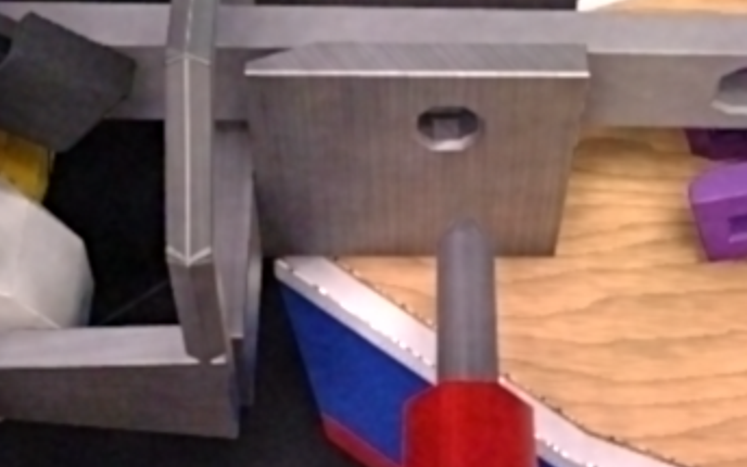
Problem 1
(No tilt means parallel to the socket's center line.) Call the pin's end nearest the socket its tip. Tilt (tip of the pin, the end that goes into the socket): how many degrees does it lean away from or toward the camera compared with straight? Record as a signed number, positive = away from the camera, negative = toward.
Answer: 12°
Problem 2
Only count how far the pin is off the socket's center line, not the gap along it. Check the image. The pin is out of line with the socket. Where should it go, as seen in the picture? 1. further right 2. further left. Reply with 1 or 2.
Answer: 2
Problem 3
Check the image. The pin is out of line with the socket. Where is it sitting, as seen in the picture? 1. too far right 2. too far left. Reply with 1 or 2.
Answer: 1
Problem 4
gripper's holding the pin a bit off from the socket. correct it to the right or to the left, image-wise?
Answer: to the left
